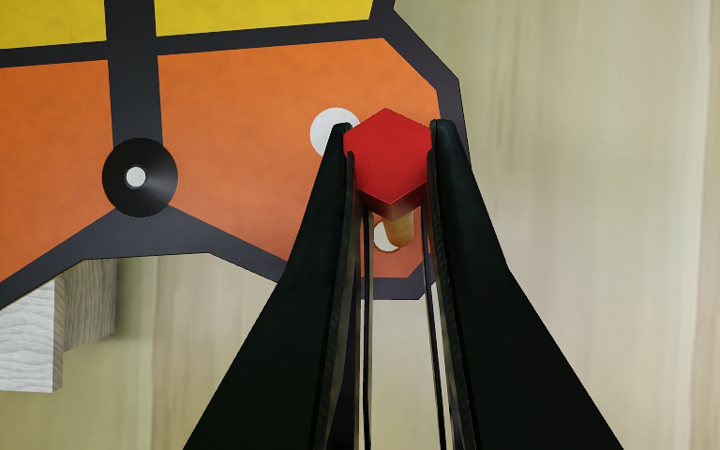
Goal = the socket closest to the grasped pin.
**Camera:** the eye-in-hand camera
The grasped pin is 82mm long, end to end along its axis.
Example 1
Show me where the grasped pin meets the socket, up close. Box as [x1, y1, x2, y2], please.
[340, 180, 440, 280]
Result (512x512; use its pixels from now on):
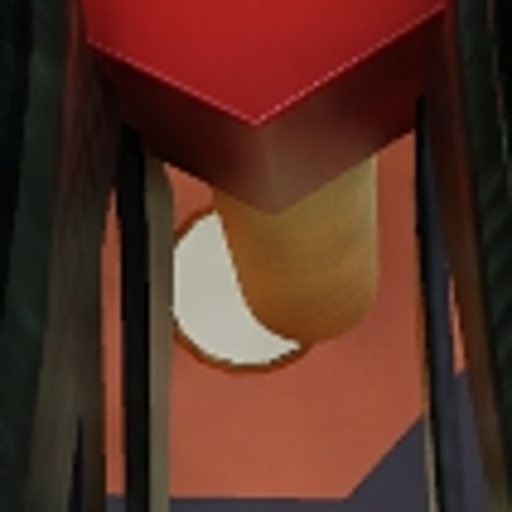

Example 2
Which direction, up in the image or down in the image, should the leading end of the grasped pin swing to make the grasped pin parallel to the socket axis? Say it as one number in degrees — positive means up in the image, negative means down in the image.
11

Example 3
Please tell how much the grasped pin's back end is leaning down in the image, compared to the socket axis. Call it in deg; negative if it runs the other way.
-11

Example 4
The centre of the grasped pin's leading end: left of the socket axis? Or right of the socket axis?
Right

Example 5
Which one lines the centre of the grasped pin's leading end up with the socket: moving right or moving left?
Left

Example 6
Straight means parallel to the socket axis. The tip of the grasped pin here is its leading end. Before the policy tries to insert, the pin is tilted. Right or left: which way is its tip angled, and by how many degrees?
Right, 2 degrees

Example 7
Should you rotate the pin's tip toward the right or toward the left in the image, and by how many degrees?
Toward the left, 2°

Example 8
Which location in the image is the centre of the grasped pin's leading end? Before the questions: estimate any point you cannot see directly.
(309, 279)

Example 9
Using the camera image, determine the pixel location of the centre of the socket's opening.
(246, 286)

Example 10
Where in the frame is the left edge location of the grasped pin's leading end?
(240, 279)

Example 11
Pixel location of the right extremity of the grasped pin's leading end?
(379, 279)

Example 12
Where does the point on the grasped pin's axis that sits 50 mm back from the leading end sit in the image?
(278, 89)

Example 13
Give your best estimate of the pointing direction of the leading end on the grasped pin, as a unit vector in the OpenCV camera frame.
[0.09, 0.18, 0.98]

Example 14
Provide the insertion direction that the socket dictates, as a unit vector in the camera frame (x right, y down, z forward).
[0.06, -0.01, 1.00]

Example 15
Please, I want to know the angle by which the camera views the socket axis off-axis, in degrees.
2°

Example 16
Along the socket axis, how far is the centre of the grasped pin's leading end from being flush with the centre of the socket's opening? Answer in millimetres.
Hard to tell from nearly end-on: probably 0 to 17 mm. A look from the side would help.

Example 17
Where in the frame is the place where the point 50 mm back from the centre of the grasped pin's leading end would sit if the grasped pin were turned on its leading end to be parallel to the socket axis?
(311, 314)

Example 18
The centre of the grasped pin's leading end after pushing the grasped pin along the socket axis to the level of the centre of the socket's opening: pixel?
(309, 277)
